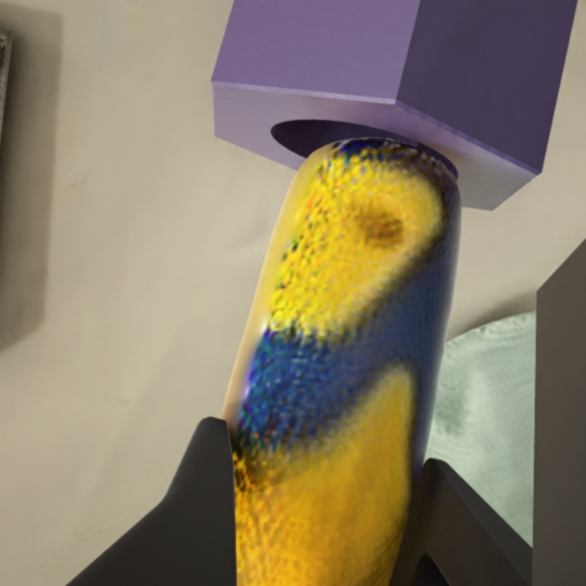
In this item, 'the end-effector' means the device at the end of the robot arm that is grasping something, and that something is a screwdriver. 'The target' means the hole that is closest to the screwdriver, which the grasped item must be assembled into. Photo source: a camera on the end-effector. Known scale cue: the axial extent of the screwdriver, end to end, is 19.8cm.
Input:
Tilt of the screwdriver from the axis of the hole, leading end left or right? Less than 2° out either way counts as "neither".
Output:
neither

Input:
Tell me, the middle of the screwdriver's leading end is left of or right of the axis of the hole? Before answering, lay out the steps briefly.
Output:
Leading end at [388, 161], hole at [367, 154]
Gap along the axis ≈ 1.4 mm
Pushed straight in, it lands at [390, 153]
Its miss has a component of 22.4 px right
Scale that way ≈ 5.97 px/mm
Offset = 22.4 / 5.97 = 3.8 mm
Answer: Right

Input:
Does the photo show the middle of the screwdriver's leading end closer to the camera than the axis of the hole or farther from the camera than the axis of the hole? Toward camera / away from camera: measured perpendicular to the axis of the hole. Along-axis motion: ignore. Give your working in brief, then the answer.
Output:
Leading end at [388, 161], hole at [367, 154]
Gap along the axis ≈ 1.4 mm
Pushed straight in, it lands at [390, 153]
Its miss has a component of 6.6 px closer to the camera
Scale that way ≈ 1.58 px/mm
Offset = 6.6 / 1.58 = 4.2 mm
Answer: Closer

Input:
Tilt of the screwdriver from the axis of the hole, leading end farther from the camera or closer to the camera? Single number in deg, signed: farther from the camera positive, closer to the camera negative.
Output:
+11

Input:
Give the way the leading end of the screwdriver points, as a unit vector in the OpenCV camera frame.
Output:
[0.16, -0.90, 0.41]

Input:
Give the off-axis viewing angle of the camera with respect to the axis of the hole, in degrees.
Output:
75°

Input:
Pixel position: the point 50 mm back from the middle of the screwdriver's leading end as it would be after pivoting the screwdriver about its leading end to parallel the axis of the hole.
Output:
[314, 463]
